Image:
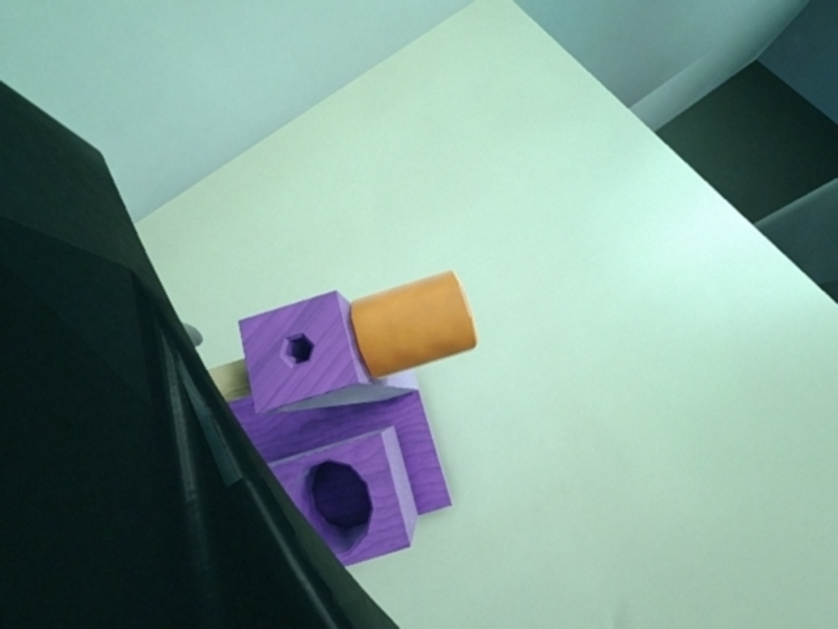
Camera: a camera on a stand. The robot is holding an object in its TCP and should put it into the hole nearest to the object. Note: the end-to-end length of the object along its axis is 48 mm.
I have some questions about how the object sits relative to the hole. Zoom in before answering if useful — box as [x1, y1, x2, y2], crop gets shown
[110, 270, 330, 490]
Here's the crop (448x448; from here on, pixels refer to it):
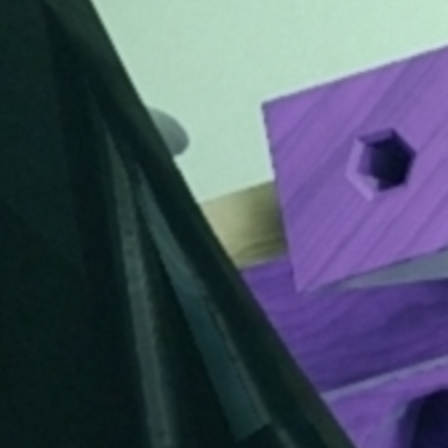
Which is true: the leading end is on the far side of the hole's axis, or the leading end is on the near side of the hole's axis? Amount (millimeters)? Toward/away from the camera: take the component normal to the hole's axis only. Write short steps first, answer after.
Leading end at (178, 144), hole at (380, 163)
Gap along the axis ≈ 20.4 mm
Pushed straight in, it lands at (304, 170)
Its miss has a component of 70.4 px to the far side
Scale that way ≈ 8.64 px/mm
Offset = 70.4 / 8.64 = 8.1 mm
Answer: far side, 8.1 mm
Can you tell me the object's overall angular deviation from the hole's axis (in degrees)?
5°
